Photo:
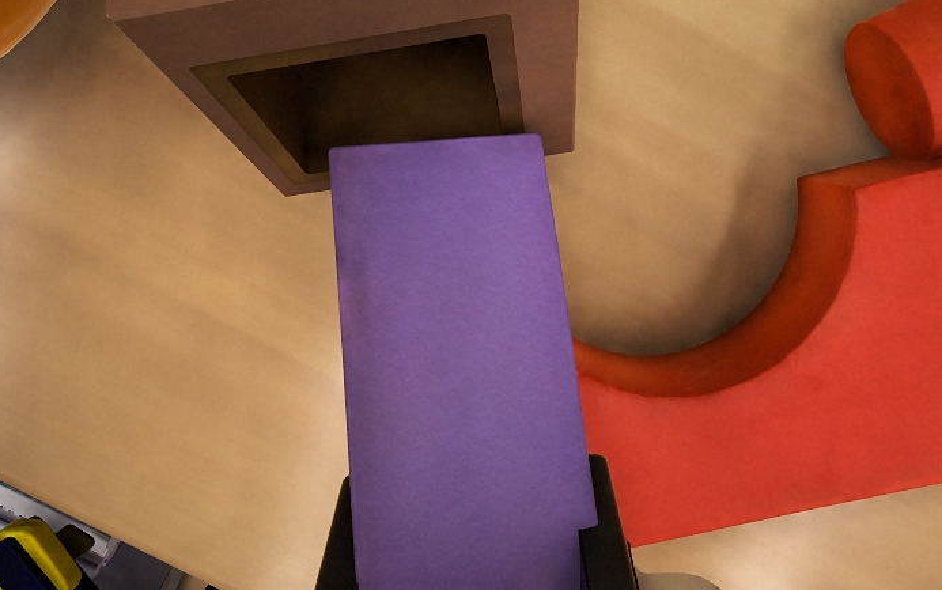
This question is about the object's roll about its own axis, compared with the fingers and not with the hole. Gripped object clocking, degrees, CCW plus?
-9°
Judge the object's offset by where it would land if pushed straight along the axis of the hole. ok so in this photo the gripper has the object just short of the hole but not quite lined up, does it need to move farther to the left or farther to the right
farther to the left
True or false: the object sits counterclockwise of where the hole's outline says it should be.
False.
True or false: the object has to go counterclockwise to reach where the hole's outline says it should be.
True.
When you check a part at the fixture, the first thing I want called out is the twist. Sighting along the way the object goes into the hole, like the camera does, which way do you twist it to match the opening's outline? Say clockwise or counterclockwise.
counterclockwise
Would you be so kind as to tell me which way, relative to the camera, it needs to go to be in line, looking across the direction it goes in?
Toward the camera
